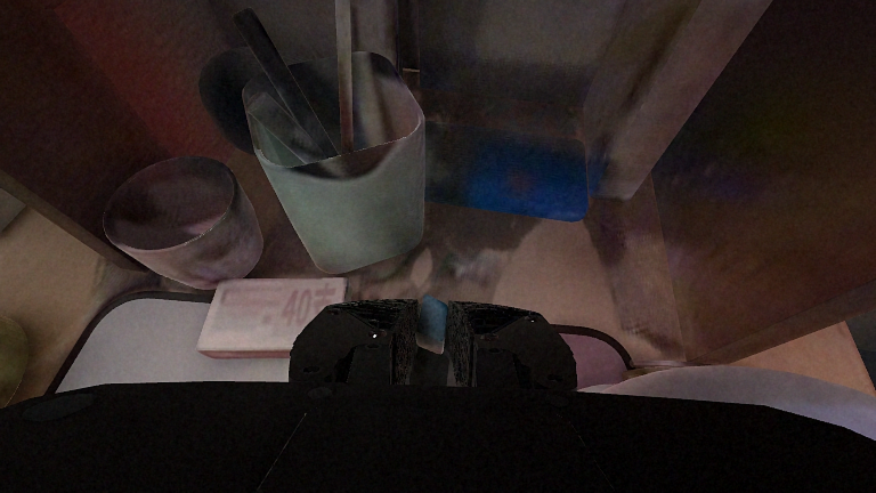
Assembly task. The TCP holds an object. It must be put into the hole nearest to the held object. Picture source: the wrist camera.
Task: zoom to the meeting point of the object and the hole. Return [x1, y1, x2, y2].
[370, 230, 600, 460]
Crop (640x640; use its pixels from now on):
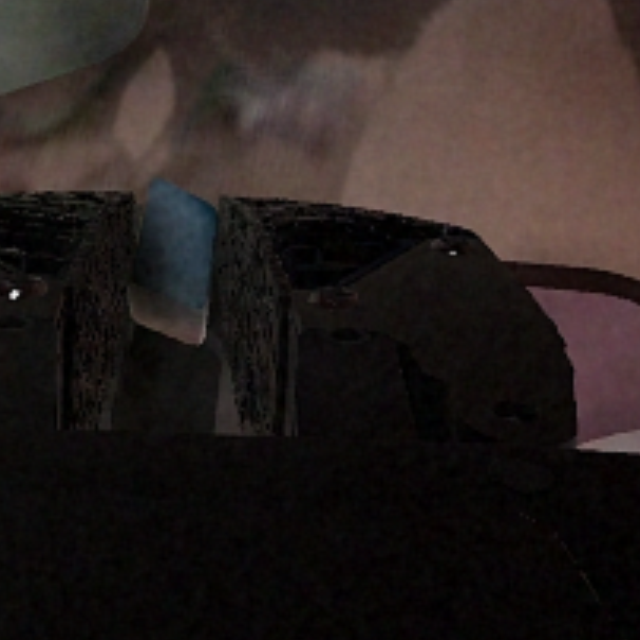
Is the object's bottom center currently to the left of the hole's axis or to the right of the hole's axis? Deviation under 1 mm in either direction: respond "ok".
ok
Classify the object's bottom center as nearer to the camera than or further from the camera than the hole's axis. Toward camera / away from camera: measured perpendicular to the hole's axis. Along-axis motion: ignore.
Further
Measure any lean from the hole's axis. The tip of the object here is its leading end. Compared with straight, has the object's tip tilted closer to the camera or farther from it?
Closer to the camera.
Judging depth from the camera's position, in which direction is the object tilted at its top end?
Away from the camera's position
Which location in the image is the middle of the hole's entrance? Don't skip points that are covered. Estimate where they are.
[170, 380]
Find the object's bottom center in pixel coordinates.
[175, 282]
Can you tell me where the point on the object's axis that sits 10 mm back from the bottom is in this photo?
[176, 255]
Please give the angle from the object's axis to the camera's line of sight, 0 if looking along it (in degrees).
23°
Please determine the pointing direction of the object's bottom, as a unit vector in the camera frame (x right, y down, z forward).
[-0.03, 0.59, 0.81]
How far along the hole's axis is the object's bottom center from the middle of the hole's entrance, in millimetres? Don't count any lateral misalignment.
Hard to tell when looking along the axis: roughly 0 to 11 mm. A side view would help.
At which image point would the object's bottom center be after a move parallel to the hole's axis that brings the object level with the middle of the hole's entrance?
[174, 294]
